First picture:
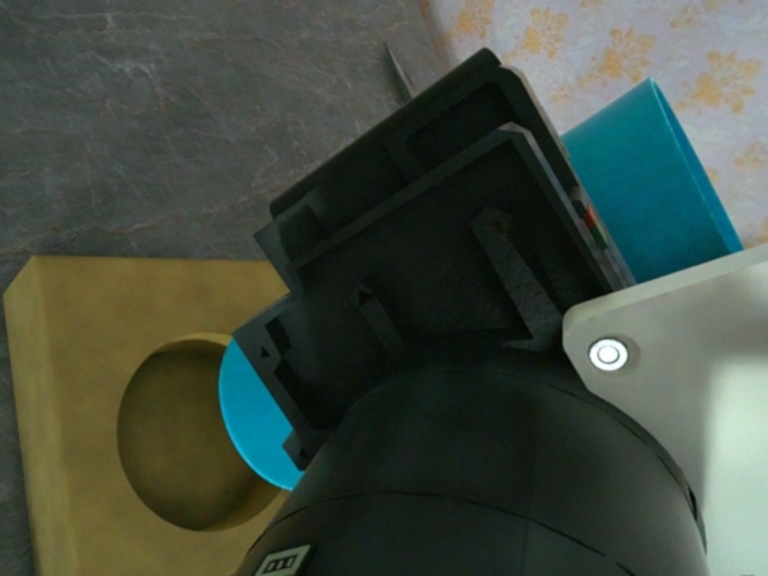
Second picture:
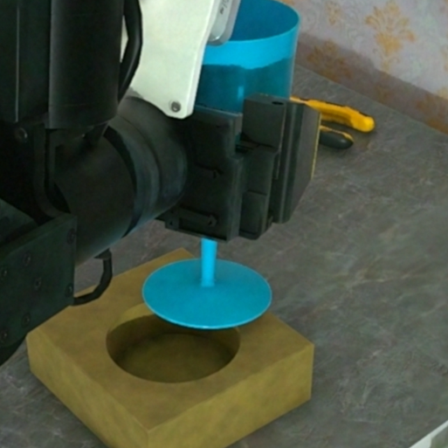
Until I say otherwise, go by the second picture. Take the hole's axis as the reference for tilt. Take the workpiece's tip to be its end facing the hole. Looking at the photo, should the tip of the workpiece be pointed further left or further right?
It should be pointed further right.

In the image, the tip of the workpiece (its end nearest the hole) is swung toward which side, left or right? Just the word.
left

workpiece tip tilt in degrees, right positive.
-3

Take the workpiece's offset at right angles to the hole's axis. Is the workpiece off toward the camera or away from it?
away

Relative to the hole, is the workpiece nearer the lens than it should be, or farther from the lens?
Farther

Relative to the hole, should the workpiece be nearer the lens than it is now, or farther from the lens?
Nearer

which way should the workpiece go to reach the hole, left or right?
left

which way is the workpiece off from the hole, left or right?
right

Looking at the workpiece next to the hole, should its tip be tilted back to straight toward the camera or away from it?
Its tip should be tilted back away from the camera.
